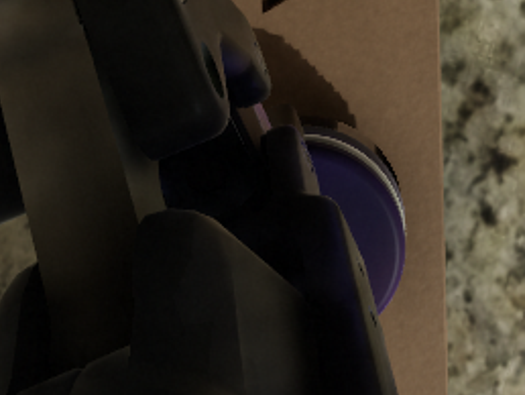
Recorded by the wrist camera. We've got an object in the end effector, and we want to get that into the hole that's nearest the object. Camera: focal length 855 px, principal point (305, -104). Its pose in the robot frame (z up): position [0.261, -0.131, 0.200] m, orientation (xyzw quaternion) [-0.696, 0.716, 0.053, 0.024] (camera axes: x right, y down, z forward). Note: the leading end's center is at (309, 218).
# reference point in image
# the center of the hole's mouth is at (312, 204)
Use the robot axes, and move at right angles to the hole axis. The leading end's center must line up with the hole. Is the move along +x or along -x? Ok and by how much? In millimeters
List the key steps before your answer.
Move right ≈ -0.3 mm, along [-0.26, -0.96, 0.00]
Move to the far side ≈ 2.9 mm, along [-0.96, 0.26, 0.00]
x: -0.3 × -0.26 + 2.9 × -0.96 = -2.7 mm
So: 2.7 mm -x

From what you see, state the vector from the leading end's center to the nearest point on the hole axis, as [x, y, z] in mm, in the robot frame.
[-2.7, 1.0, 0.0]

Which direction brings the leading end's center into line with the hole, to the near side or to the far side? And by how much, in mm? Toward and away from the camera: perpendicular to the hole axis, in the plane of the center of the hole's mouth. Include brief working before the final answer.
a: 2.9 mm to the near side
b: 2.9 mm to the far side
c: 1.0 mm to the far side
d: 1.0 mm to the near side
Leading end at (309, 218), hole at (312, 204)
Gap along the axis ≈ 14.2 mm
Pushed straight in, it lands at (316, 192)
Its miss has a component of 12.3 px to the near side
Scale that way ≈ 4.27 px/mm
Offset = 12.3 / 4.27 = 2.9 mm
So: b

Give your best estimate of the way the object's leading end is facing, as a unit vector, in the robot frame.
[-0.01, 0.01, -1.00]

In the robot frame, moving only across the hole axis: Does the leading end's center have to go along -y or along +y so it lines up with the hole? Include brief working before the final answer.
Move right ≈ -0.3 mm, along [-0.26, -0.96, 0.00]
Move to the far side ≈ 2.9 mm, along [-0.96, 0.26, 0.00]
y: -0.3 × -0.96 + 2.9 × 0.26 = 1.0 mm
So: +y
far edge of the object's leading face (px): (287, 308)
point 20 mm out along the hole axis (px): (302, 243)
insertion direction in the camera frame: [0.11, -0.04, 0.99]
